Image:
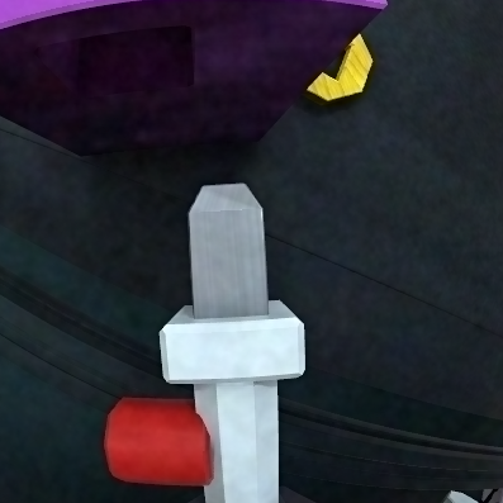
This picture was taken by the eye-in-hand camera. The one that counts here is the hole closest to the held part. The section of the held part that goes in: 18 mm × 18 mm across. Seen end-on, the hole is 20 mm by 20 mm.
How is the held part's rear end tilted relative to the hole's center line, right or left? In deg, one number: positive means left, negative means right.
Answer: 1.9
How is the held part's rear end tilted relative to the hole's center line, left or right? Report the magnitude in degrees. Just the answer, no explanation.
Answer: 1.9° left
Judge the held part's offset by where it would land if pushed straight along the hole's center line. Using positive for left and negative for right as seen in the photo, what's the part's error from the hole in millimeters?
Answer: -13 mm
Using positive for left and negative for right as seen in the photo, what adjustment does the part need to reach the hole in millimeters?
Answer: +13 mm
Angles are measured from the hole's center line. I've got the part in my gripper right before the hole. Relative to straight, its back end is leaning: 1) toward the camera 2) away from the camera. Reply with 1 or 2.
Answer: 1
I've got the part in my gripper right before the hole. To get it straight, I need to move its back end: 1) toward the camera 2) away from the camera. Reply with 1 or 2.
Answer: 2
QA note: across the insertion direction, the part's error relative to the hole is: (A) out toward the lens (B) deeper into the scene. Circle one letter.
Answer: B
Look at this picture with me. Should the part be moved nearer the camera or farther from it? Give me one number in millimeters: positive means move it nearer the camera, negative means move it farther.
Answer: +4 mm
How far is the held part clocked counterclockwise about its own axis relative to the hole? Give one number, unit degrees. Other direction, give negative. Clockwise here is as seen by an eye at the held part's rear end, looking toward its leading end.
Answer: 6.4
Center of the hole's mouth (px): (124, 67)
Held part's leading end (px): (224, 188)
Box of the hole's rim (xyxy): [29, 24, 195, 99]
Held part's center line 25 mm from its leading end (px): (234, 356)
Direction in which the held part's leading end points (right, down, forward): [-0.06, -1.00, 0.07]
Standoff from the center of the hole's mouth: 18 mm
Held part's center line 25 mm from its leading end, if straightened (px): (236, 349)
